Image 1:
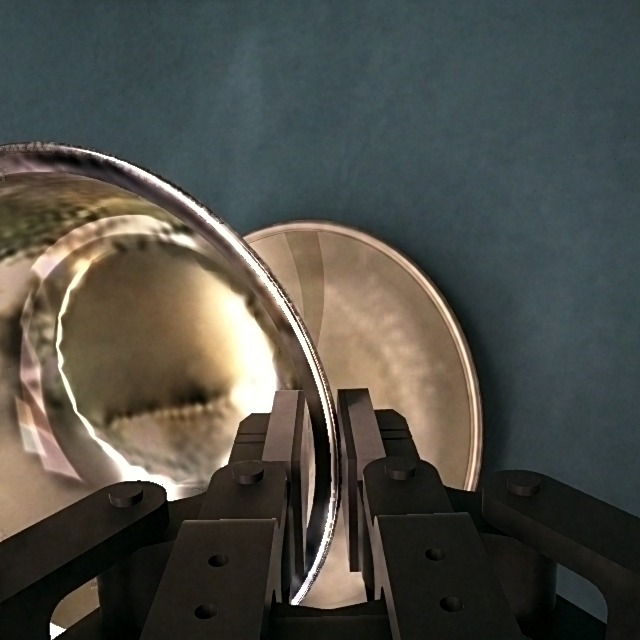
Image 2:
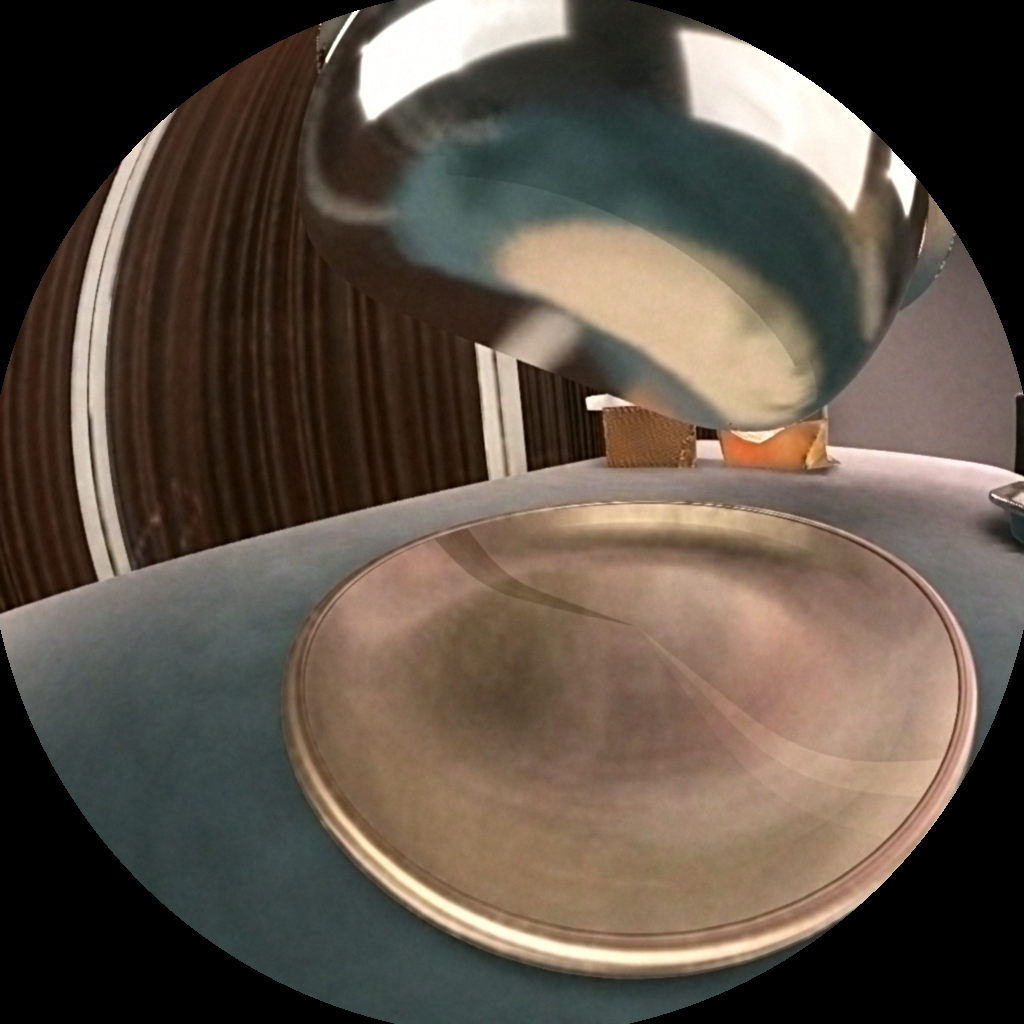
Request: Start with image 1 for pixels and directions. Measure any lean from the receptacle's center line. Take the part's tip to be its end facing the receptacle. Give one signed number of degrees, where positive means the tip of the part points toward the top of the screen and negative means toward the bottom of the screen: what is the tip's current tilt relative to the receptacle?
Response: 23
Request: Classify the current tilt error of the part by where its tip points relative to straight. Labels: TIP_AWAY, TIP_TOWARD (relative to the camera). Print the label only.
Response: TIP_AWAY
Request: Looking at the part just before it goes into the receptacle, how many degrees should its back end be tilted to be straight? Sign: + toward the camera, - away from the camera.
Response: -14°
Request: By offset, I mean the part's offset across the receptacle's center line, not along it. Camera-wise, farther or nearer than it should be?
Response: Farther
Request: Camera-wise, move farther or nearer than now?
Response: Nearer
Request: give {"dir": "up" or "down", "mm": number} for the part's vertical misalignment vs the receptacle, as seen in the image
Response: {"dir": "up", "mm": 14.3}
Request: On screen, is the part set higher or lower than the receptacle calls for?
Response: higher
